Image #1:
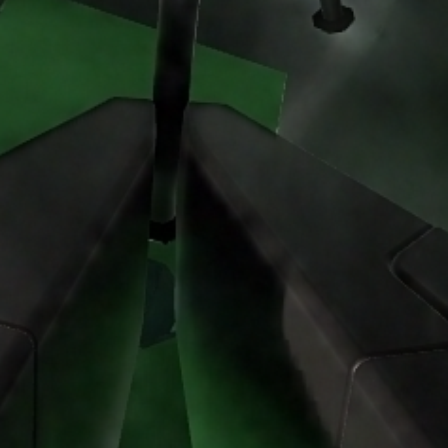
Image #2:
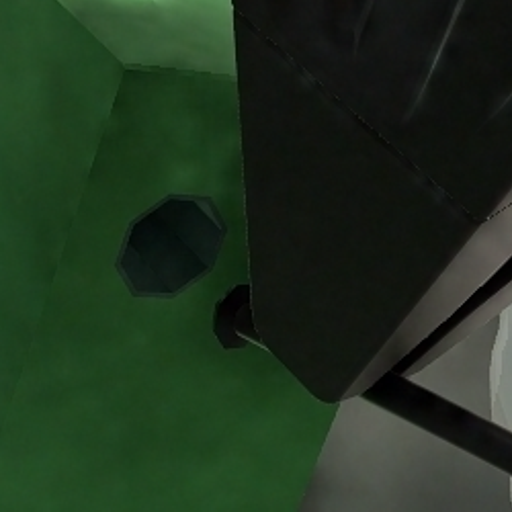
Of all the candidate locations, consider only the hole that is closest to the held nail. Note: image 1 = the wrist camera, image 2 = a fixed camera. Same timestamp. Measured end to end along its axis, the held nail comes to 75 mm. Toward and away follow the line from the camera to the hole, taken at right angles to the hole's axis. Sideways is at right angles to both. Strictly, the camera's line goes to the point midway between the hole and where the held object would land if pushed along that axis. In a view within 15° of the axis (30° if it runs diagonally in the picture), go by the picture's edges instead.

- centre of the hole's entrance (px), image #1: (133, 296)
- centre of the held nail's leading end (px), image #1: (159, 218)
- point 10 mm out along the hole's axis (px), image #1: (156, 233)
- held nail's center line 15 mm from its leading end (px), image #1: (168, 126)
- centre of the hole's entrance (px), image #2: (171, 246)
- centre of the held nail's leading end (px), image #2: (234, 313)
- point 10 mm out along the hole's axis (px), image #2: (220, 300)
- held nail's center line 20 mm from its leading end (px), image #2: (390, 392)
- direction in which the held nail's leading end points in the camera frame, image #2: [-0.60, -0.22, 0.77]
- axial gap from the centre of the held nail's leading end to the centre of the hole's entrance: 12 mm
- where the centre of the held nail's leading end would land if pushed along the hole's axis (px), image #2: (173, 246)
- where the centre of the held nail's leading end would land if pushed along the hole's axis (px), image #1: (131, 295)

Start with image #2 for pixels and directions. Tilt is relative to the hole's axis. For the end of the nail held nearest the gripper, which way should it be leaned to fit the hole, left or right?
left

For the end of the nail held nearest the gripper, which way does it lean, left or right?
right

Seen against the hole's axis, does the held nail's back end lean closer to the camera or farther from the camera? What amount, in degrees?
0 degrees
